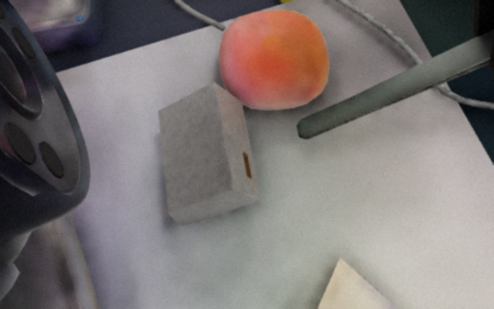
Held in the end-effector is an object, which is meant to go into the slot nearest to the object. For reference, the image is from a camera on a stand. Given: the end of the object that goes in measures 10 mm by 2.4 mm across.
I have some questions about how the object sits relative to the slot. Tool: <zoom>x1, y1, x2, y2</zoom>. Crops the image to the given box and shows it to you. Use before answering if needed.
<zoom>210, 20, 400, 210</zoom>
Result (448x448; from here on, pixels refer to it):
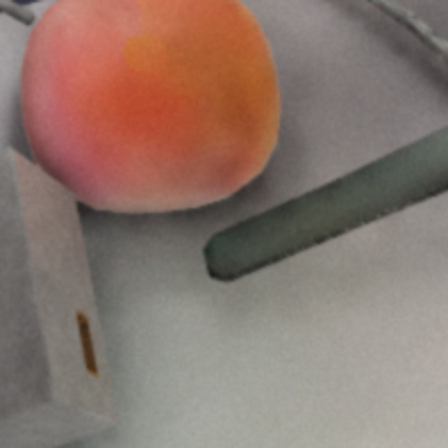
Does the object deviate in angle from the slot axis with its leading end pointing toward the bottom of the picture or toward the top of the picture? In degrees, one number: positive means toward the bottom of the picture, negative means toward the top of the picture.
1
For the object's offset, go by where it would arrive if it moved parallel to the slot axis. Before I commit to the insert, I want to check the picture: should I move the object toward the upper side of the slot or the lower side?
Move it toward the lower side in the picture.
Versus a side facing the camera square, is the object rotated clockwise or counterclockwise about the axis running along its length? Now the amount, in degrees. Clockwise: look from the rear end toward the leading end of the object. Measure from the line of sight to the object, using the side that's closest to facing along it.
clockwise, 35°
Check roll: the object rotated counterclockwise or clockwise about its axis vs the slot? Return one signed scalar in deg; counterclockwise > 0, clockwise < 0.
-7
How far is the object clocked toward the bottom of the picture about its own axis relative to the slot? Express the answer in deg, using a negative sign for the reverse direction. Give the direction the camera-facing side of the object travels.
-7
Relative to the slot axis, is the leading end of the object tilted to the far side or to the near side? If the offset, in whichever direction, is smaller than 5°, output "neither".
neither
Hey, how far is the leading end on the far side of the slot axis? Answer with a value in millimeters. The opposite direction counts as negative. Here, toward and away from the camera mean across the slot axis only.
1.4
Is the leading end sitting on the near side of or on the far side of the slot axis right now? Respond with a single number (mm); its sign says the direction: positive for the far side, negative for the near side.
1.4
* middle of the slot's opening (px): (86, 343)
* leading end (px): (207, 264)
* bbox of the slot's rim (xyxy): [76, 312, 97, 373]
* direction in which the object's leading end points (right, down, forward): [-0.84, 0.37, 0.39]
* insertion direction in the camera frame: [-0.84, 0.35, 0.41]
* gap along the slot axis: 27.7 mm
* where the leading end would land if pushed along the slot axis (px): (79, 317)
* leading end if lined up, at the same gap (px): (216, 291)
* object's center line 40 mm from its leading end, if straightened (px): (425, 173)
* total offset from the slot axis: 5.3 mm
